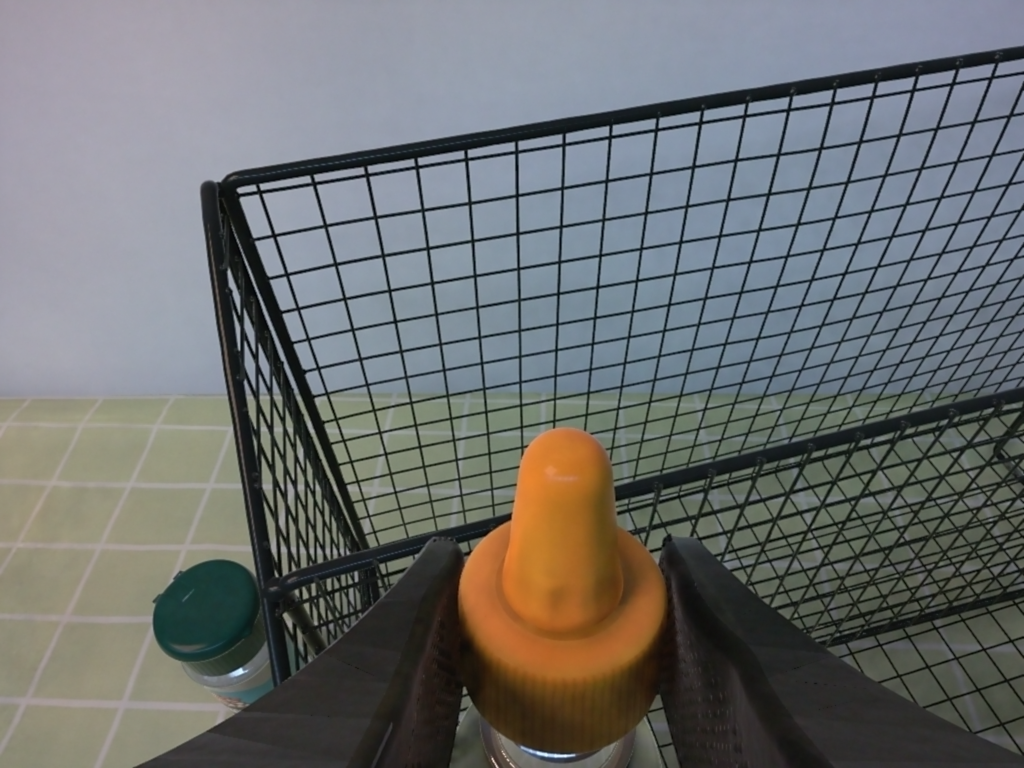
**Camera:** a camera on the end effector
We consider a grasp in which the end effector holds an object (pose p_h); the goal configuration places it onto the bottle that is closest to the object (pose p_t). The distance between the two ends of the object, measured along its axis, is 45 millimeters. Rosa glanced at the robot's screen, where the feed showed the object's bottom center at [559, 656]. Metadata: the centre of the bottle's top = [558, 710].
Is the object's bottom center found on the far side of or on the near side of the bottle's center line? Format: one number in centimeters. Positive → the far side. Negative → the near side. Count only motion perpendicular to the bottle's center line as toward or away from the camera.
-0.27
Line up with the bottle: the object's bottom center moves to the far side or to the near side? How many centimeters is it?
Far side, 0.27 cm
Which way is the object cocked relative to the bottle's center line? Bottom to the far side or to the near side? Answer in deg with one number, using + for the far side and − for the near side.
-13
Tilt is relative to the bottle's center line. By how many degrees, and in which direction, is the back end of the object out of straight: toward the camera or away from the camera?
13°, away from the camera
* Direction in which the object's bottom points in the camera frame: [0.02, 0.82, 0.58]
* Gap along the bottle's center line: 3.77 cm
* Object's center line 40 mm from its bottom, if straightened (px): [566, 530]
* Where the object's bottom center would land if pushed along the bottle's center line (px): [556, 725]
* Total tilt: 13°
